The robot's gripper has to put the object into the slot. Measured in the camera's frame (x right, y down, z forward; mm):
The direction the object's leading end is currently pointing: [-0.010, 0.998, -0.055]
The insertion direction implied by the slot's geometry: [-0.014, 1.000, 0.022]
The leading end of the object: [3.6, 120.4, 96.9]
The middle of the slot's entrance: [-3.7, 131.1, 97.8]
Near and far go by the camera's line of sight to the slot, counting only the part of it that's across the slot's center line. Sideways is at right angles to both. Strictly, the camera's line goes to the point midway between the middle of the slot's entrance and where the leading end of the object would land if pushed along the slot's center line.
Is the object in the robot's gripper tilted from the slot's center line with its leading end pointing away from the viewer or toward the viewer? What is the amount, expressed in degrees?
Toward, 4 deg
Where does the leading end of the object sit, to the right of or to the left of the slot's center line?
Right
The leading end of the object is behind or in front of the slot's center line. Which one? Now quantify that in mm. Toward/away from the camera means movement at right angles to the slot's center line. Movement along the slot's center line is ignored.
In front, 1 mm
